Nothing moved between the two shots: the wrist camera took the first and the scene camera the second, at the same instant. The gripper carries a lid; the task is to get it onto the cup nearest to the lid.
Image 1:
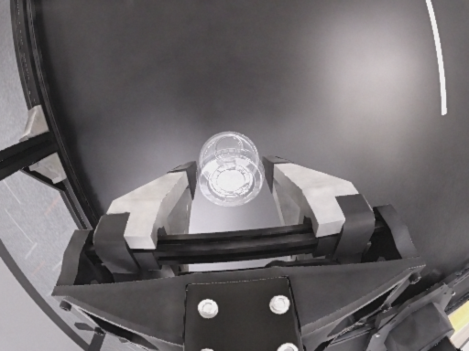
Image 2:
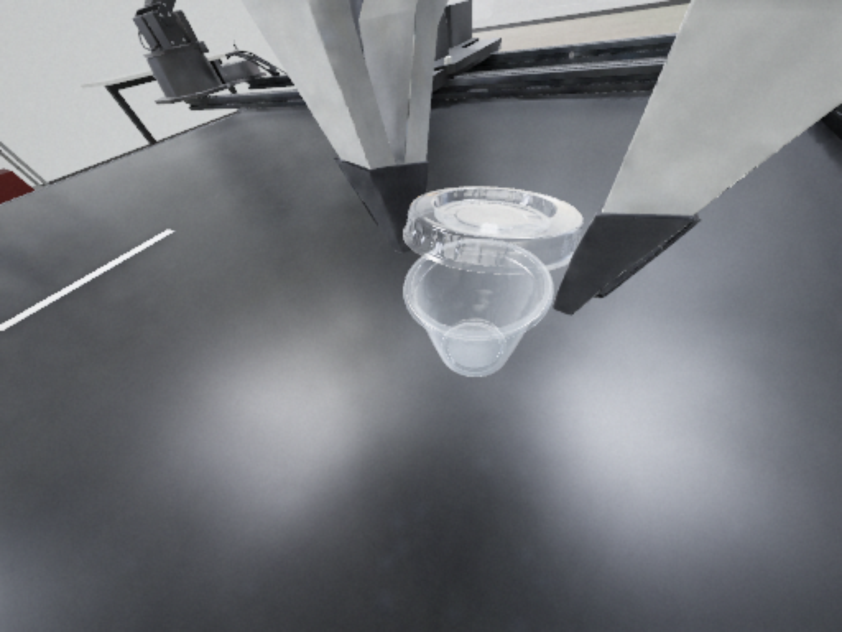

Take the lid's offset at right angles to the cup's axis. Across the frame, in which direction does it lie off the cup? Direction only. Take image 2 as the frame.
right
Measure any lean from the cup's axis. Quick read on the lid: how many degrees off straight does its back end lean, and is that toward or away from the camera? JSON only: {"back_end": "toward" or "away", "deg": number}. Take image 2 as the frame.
{"back_end": "away", "deg": 12}
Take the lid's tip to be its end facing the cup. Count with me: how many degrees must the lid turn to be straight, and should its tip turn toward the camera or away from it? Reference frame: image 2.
12 degrees, away from the camera.
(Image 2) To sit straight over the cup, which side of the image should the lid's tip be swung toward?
Right
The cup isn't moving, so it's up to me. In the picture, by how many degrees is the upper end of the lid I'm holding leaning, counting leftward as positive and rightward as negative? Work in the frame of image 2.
-6°
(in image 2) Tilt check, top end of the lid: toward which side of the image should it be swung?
Left
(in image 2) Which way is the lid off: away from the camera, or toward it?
away
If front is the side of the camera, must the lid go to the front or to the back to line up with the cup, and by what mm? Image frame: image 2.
To the front, 6 mm.
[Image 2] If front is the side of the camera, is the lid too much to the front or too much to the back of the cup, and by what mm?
Too much to the back, 6 mm.
